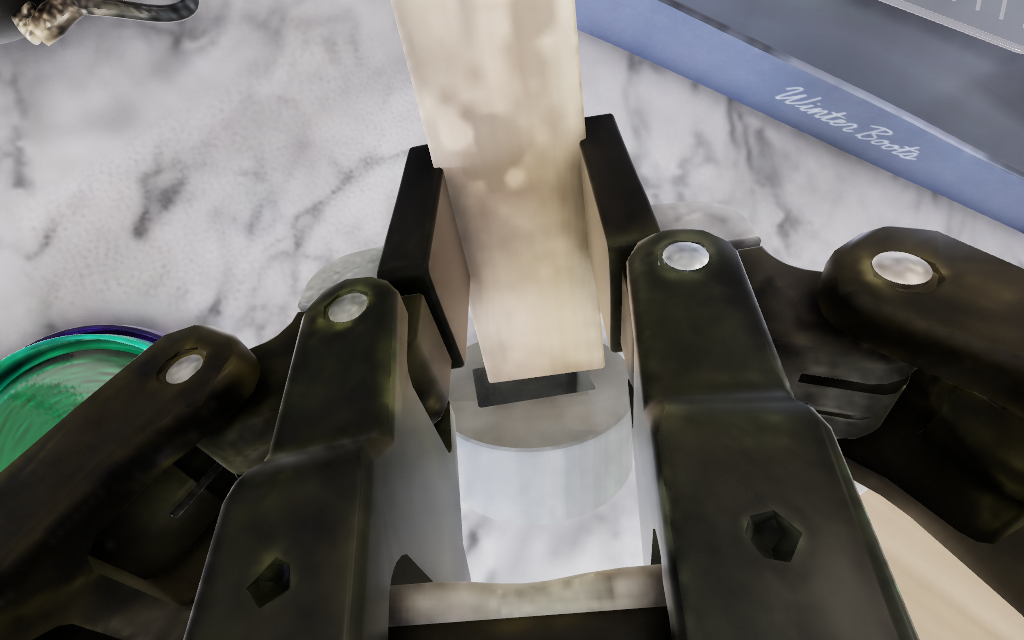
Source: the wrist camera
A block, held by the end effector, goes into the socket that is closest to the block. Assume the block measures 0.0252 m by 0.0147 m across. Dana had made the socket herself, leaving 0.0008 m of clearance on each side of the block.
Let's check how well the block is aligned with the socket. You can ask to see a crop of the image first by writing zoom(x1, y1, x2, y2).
zoom(290, 0, 840, 550)
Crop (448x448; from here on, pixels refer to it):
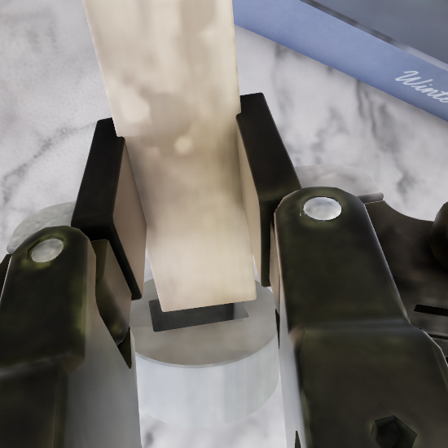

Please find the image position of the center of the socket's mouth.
[196, 308]

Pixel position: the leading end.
[207, 289]

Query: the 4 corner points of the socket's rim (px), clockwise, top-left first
[148, 300], [233, 287], [249, 317], [153, 332]

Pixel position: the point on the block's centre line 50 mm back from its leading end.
[176, 105]

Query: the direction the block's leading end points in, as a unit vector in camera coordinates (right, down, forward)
[0.17, 0.82, 0.55]

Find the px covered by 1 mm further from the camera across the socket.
1.9

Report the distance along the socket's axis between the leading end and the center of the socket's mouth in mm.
7.0 mm

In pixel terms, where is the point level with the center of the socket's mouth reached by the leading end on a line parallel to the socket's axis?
[208, 310]

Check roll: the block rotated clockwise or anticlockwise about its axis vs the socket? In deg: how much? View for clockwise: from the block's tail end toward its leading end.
Clockwise, 10 deg

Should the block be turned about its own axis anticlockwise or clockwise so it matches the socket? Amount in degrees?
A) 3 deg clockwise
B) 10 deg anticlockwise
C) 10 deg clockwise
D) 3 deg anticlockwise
B

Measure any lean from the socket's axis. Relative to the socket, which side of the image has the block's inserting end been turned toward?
Right

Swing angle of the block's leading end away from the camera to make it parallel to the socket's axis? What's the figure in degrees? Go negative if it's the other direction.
-7

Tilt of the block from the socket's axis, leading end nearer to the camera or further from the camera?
Further

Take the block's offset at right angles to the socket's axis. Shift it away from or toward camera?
Away

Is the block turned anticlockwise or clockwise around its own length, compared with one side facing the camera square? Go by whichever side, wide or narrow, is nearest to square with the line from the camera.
Clockwise
